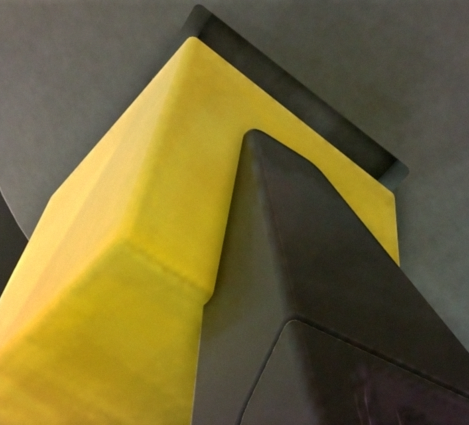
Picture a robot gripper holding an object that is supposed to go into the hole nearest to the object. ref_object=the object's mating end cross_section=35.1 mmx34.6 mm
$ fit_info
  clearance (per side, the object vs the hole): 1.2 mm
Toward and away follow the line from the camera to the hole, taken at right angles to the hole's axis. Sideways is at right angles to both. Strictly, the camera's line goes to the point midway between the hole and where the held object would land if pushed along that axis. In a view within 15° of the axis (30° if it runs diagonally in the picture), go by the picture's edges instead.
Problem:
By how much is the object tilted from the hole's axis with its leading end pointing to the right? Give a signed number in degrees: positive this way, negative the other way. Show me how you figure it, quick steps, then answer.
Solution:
Leading end at (217, 193)
30 mm back along its center line: (177, 373)
If it were straight, that would be at (108, 332)
The difference has a component of 79.8 px to the right
At about 9.4 px/mm, that's 79.8 / 9.4 = 8.5 mm
Its back end leans asin(8.5 / 30) = 16° that way, so its leading end points to the left
Answer: -16
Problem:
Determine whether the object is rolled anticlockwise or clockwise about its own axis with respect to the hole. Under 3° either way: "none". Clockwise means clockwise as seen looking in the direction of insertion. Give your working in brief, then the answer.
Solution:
Across its leading end, its midline runs from (113, 122) to (308, 256)
Matched to the hole, that would run from (104, 135) to (319, 246)
So it's rolled about 9° clockwise
Answer: Clockwise
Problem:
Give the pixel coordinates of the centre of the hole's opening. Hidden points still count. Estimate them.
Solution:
(237, 175)
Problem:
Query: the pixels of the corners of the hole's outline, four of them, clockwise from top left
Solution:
(196, 1), (413, 170), (268, 313), (94, 179)
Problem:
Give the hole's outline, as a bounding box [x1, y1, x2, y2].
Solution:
[94, 1, 413, 313]
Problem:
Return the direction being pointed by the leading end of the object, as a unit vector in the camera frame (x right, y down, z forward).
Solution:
[0.12, -0.66, 0.74]
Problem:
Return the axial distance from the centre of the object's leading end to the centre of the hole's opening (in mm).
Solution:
8.9 mm
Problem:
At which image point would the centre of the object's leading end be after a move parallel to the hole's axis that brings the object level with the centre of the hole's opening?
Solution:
(239, 164)
